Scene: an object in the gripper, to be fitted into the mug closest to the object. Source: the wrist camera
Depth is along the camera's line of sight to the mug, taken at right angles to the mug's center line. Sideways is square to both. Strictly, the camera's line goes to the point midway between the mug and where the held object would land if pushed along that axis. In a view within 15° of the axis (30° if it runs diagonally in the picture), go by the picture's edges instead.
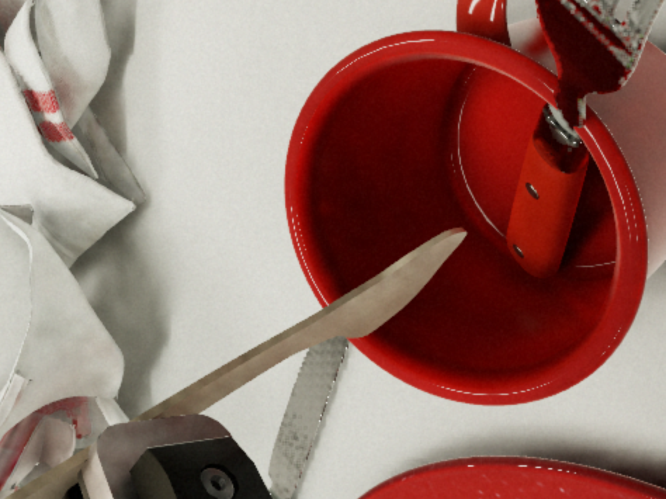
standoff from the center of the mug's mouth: 3.2 mm
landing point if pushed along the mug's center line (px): (449, 255)
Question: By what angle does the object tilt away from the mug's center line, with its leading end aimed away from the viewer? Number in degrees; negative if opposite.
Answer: 5
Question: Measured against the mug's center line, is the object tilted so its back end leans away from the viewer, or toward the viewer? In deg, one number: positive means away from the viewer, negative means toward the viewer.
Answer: -5
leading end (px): (442, 260)
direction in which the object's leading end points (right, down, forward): [0.62, -0.18, 0.76]
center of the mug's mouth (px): (437, 227)
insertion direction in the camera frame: [0.67, -0.24, 0.70]
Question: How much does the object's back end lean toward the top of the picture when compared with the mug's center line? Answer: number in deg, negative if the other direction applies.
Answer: 1
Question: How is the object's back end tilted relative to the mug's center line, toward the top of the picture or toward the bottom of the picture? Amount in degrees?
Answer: up, 1 degree
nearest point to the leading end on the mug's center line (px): (430, 231)
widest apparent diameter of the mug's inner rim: 360 px
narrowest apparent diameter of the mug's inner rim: 297 px
